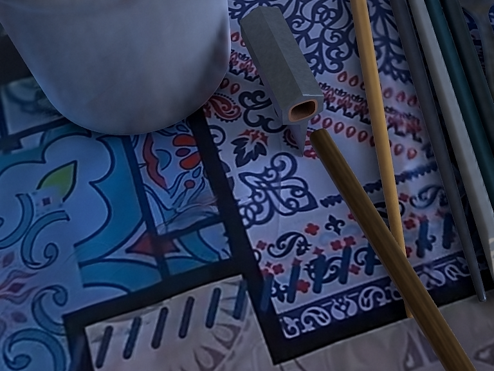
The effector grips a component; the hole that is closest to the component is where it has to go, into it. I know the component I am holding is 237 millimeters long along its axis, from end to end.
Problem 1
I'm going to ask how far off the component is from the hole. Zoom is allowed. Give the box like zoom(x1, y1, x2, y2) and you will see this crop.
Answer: zoom(260, 90, 380, 210)
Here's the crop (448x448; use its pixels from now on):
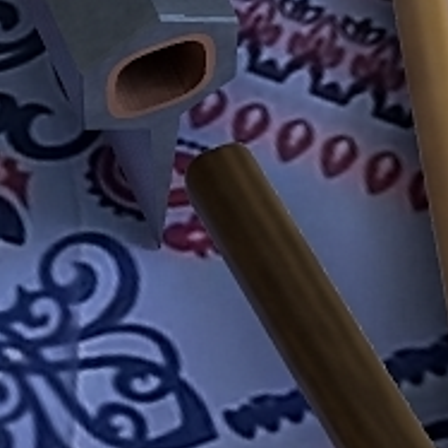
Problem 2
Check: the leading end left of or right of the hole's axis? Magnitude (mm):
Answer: right, 0.8 mm
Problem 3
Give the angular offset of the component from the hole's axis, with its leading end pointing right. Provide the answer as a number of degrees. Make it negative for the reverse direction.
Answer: -4
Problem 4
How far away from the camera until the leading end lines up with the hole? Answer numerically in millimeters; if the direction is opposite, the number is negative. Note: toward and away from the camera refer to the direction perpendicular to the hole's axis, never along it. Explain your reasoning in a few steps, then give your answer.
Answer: Leading end at (214, 167), hole at (160, 76)
Gap along the axis ≈ 9.4 mm
Pushed straight in, it lands at (178, 93)
Its miss has a component of 22.9 px away from the camera
Scale that way ≈ 5.24 px/mm
Offset = 22.9 / 5.24 = 4.4 mm
=> -4.4
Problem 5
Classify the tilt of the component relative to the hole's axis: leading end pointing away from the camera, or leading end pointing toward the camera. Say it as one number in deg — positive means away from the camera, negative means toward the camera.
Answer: 10
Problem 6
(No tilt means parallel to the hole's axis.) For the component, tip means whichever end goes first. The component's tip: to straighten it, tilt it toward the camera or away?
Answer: Toward, by 10°.
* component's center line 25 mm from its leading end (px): (325, 350)
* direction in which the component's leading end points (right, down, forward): [-0.34, -0.71, 0.62]
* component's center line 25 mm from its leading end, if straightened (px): (318, 380)
